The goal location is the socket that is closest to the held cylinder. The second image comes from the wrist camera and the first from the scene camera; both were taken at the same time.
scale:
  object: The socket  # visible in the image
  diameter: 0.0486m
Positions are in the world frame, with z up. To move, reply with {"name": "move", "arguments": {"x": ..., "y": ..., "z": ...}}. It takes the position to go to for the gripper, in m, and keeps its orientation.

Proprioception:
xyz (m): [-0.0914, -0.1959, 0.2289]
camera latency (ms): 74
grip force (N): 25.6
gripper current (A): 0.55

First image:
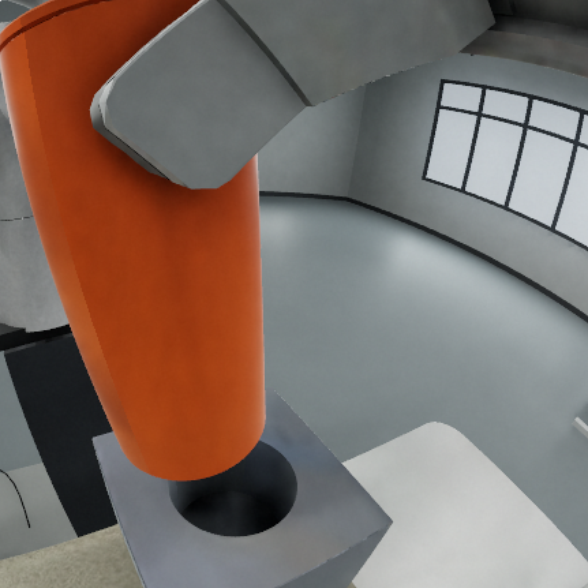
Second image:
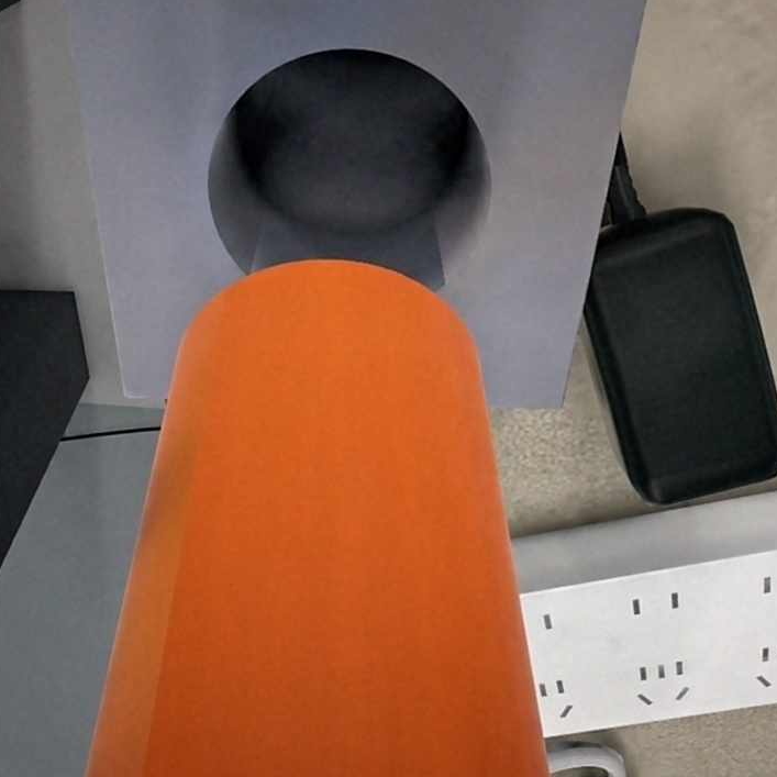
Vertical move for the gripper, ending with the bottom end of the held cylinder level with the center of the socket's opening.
{"name": "move", "arguments": {"x": -0.0914, "y": -0.1959, "z": 0.1941}}
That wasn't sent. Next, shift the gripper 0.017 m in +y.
{"name": "move", "arguments": {"x": -0.0914, "y": -0.1789, "z": 0.2289}}
